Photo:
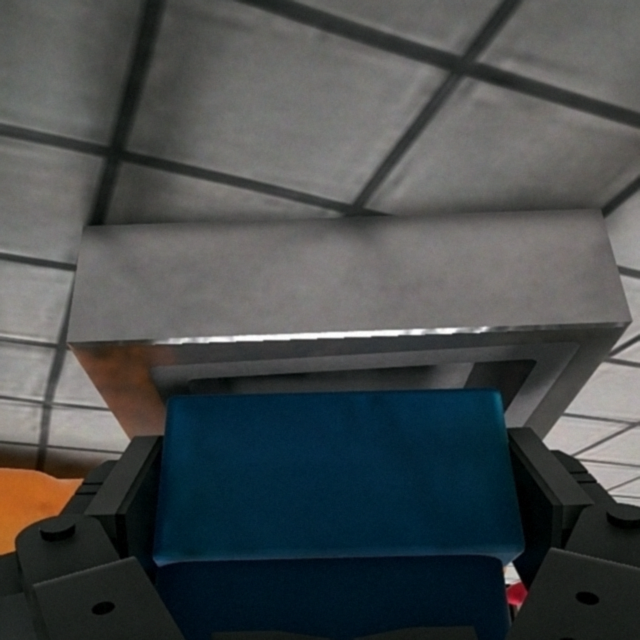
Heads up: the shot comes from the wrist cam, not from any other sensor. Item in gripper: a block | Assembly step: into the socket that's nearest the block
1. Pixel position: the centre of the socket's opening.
[354, 431]
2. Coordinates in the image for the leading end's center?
[327, 450]
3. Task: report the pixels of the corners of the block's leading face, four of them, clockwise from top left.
[163, 386], [500, 385], [441, 494], [201, 497]
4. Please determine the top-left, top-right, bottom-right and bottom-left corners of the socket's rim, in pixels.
[183, 373], [537, 359], [472, 471], [224, 481]
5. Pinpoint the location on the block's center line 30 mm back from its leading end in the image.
[330, 583]
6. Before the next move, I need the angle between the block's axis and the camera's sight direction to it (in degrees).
69°
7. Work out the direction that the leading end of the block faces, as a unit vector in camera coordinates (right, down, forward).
[-0.02, -0.86, 0.52]
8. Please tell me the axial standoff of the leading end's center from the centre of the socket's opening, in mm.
4.7 mm
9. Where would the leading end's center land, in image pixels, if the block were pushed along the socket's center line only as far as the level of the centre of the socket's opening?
[326, 431]
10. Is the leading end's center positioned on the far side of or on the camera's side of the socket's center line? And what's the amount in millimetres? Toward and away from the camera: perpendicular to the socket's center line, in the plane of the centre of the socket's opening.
Camera's side, 0.9 mm
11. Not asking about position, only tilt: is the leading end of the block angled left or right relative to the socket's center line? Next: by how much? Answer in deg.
Right, 1°
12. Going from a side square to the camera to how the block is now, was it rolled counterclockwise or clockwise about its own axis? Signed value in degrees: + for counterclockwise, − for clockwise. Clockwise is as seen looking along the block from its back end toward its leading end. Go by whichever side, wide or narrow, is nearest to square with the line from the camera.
-3
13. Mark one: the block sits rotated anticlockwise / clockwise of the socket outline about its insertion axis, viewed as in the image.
clockwise
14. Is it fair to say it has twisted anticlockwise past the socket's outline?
No
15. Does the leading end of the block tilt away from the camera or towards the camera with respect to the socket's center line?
Away
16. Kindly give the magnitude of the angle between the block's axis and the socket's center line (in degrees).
2°
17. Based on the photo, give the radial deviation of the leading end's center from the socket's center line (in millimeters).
6.8 mm
